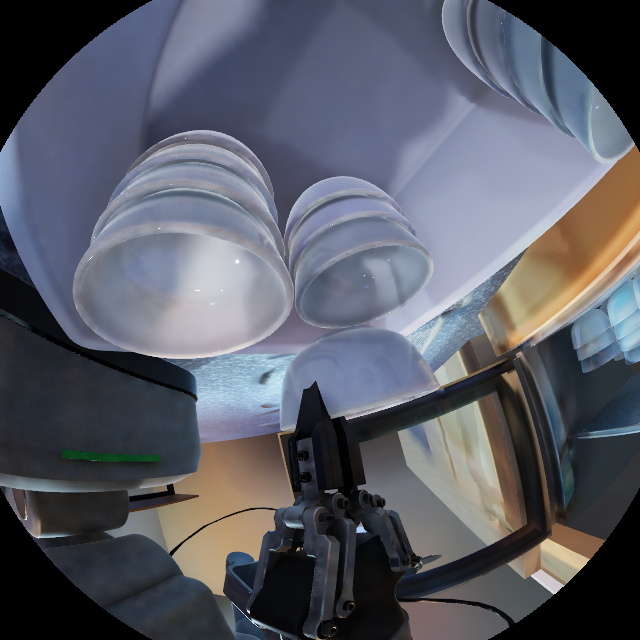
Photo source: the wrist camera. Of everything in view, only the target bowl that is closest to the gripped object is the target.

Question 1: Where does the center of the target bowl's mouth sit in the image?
[368, 293]
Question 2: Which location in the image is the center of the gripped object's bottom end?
[342, 342]
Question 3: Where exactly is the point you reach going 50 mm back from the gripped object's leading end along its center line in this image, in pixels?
[360, 407]
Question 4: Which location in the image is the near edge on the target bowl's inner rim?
[359, 251]
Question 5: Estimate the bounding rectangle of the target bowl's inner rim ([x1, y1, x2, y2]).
[300, 245, 430, 326]
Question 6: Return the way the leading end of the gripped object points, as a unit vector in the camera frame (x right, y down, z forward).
[-0.22, -0.88, 0.42]
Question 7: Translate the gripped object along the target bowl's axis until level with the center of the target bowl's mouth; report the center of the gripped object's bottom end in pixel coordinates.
[333, 309]
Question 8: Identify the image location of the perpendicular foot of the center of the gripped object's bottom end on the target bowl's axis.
[380, 326]
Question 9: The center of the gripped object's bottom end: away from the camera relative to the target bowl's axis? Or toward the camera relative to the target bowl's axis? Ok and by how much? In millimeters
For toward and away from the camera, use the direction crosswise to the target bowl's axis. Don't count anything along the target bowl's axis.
away, 6 mm
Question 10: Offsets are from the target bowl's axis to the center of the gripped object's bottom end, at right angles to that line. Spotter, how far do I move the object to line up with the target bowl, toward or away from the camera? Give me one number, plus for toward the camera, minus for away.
+6 mm
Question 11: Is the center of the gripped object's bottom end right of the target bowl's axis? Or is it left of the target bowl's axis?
left
